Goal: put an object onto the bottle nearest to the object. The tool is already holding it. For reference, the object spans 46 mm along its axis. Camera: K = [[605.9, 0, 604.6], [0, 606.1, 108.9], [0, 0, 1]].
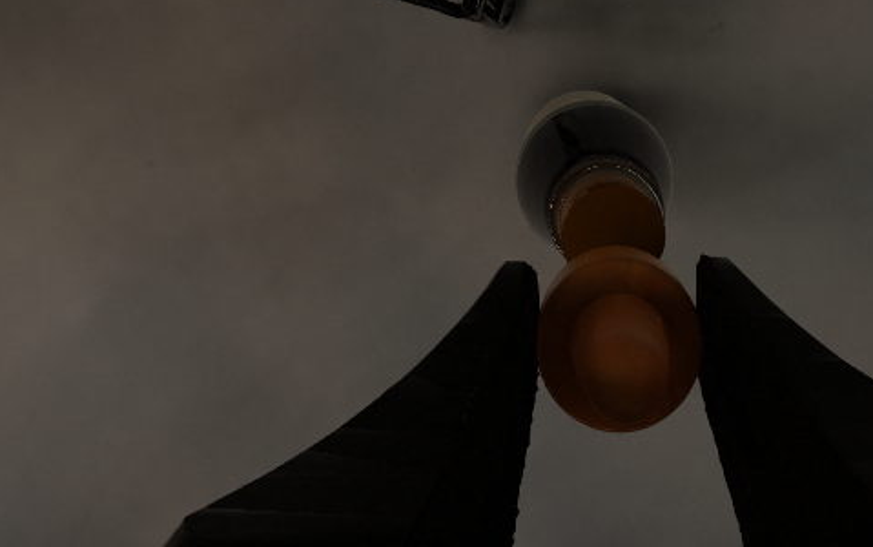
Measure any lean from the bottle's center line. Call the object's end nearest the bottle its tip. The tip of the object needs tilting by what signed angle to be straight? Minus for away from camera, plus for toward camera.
+15°
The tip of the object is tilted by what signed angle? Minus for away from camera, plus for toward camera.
-15°
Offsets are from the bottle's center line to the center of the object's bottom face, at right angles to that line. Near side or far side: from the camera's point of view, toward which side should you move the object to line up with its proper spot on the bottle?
Near side
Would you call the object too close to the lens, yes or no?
No
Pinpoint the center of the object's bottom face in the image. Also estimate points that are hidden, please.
[615, 323]
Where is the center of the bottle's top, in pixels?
[613, 237]
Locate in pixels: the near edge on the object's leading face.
[594, 248]
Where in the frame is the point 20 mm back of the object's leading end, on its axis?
[619, 344]
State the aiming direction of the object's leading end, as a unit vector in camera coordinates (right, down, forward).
[-0.02, 0.16, 0.99]
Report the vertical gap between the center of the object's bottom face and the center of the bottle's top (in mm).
20.9
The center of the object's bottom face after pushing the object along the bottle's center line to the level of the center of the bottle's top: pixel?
[606, 285]
